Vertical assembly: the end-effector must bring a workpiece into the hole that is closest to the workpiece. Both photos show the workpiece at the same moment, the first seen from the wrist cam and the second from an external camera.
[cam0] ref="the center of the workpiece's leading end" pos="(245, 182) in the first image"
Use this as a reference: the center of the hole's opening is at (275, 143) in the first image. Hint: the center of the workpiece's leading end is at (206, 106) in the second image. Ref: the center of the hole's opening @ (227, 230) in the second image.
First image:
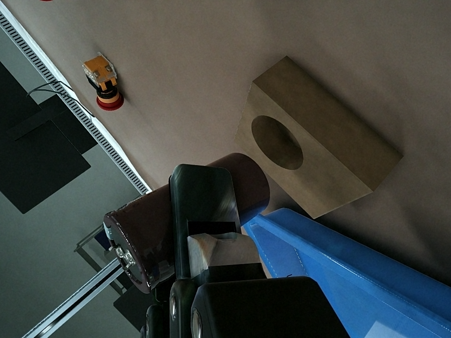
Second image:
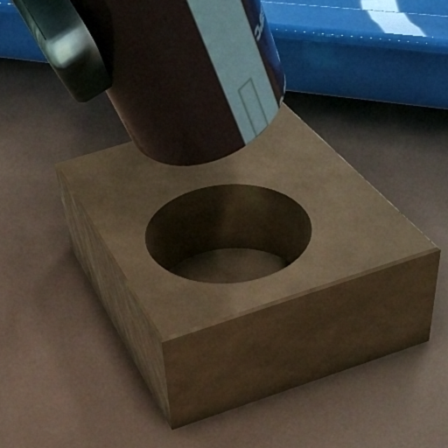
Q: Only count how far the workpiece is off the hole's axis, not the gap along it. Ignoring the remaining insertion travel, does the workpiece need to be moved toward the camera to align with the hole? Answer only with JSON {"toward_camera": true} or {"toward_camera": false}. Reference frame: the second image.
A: {"toward_camera": true}

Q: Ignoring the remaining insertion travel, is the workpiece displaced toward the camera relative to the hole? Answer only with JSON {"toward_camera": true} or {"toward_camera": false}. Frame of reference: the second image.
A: {"toward_camera": false}

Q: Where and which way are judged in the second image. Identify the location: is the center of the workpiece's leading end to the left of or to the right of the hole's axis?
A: Left

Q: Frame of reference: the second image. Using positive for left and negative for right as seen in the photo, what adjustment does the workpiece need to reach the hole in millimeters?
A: -2.5 mm

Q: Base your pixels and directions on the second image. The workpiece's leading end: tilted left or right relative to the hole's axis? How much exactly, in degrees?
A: Right, 15 degrees

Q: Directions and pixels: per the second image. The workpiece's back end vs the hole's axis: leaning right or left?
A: Left

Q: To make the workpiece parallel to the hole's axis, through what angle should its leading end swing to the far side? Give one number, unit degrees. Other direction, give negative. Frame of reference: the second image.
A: -14

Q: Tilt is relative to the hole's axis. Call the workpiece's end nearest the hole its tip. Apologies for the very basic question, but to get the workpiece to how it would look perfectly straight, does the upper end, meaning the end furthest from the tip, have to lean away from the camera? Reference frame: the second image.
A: Yes
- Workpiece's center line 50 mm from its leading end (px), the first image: (150, 239)
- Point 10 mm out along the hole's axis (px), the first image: (262, 155)
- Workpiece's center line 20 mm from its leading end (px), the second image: (171, 23)
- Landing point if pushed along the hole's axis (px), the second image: (214, 221)
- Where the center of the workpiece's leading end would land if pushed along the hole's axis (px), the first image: (282, 148)
